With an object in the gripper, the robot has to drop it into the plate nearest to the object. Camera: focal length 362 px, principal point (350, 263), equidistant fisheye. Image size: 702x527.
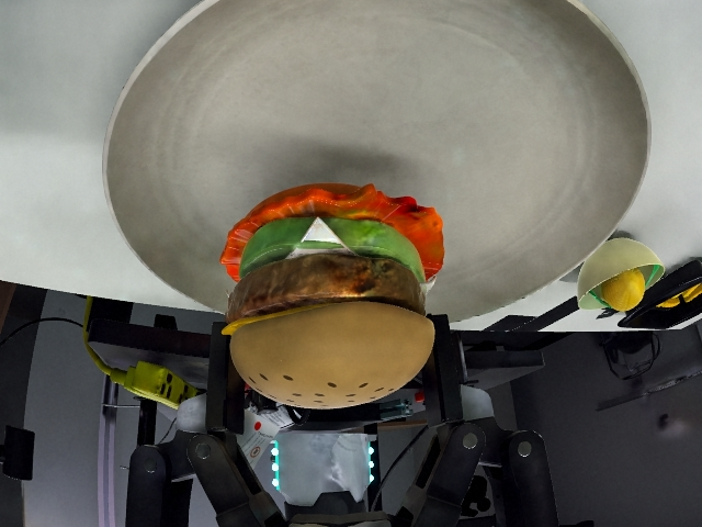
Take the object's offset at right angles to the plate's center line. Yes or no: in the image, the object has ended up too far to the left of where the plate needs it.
Yes
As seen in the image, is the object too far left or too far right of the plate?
Too far left
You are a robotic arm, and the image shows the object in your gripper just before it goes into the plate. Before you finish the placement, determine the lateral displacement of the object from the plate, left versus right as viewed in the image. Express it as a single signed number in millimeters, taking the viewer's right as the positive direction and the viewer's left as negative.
-25 mm
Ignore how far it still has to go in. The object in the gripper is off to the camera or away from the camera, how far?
To the camera, 21 mm.
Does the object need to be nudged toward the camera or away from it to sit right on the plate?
Away from it
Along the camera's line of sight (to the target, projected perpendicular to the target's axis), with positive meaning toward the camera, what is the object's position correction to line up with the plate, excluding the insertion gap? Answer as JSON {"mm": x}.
{"mm": -21}
